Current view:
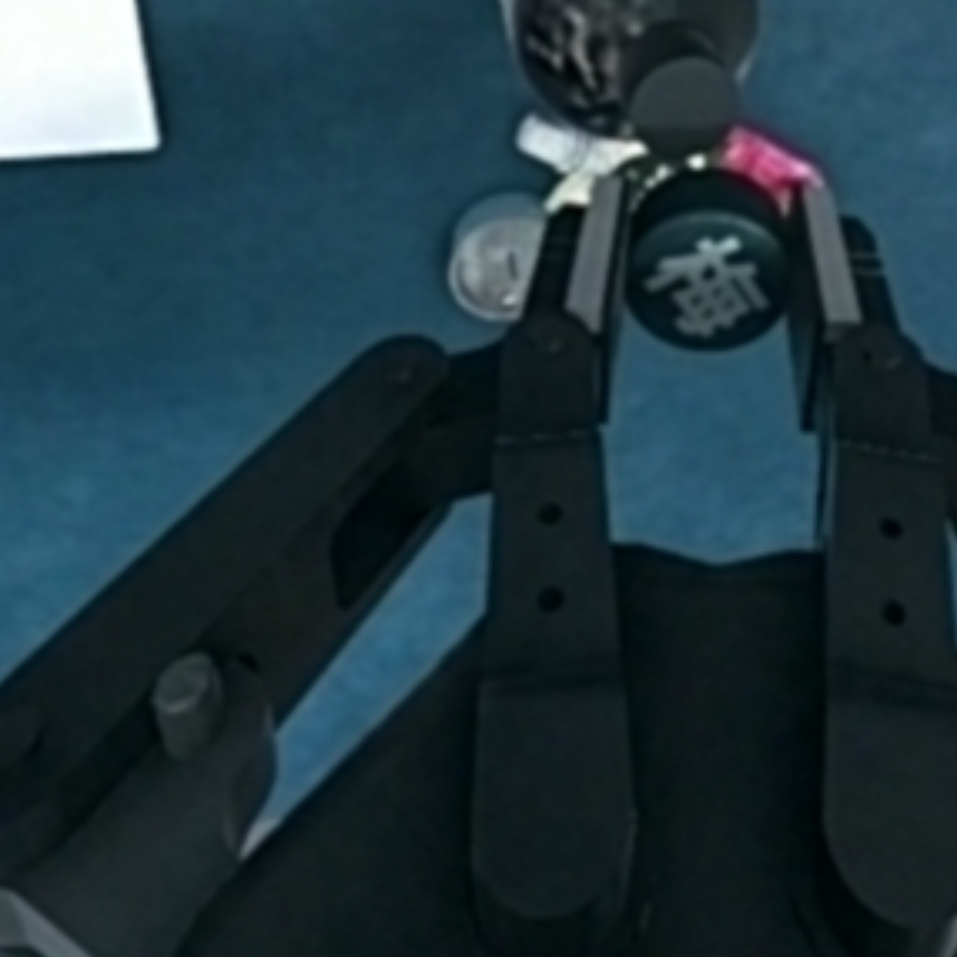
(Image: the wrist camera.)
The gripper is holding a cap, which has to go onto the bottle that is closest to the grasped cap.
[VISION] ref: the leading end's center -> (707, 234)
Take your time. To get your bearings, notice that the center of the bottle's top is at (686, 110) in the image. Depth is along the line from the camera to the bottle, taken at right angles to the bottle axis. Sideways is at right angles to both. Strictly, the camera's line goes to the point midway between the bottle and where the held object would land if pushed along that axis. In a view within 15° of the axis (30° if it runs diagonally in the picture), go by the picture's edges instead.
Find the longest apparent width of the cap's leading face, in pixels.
160 px

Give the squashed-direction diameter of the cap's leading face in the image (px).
134 px

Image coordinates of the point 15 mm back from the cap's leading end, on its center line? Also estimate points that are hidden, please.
(708, 287)

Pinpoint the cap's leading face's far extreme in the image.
(736, 295)

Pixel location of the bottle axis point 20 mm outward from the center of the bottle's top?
(711, 158)

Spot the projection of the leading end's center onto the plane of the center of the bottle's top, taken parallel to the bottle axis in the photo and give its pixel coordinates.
(672, 158)

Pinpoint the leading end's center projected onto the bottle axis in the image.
(723, 180)

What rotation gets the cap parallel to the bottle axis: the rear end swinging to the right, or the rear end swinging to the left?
right

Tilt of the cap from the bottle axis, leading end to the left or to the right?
right

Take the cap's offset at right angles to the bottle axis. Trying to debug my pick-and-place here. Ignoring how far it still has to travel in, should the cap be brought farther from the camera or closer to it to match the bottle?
Closer

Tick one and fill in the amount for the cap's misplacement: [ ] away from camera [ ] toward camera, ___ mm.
Away from camera, 9.1 mm
